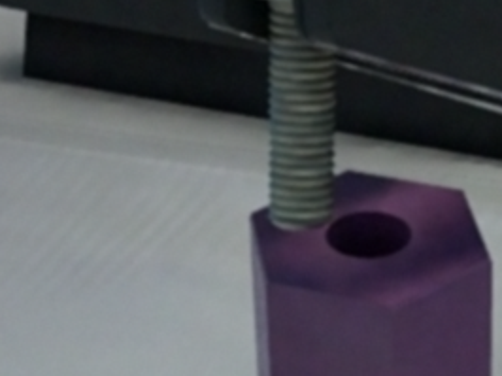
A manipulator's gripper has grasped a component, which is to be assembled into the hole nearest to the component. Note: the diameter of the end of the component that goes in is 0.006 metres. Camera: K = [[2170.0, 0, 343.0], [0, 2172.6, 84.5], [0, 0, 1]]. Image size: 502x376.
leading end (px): [301, 224]
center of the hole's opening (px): [368, 234]
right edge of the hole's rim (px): [412, 233]
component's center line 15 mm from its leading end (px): [302, 60]
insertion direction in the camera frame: [0.02, 0.88, 0.48]
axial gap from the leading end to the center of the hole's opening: 0.005 m
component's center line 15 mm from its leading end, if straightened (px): [295, 78]
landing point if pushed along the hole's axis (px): [303, 274]
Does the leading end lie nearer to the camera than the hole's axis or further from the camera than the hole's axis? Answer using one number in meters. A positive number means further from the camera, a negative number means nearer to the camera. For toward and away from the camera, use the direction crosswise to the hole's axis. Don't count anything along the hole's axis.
-0.006
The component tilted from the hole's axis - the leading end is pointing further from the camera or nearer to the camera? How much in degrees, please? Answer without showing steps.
nearer, 19.0 deg
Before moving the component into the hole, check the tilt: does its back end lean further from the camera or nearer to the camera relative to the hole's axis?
further
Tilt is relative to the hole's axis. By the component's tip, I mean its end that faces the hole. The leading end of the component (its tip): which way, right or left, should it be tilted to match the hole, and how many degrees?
Right, 2.4°
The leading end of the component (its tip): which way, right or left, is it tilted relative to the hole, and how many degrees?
Left, 2.4°
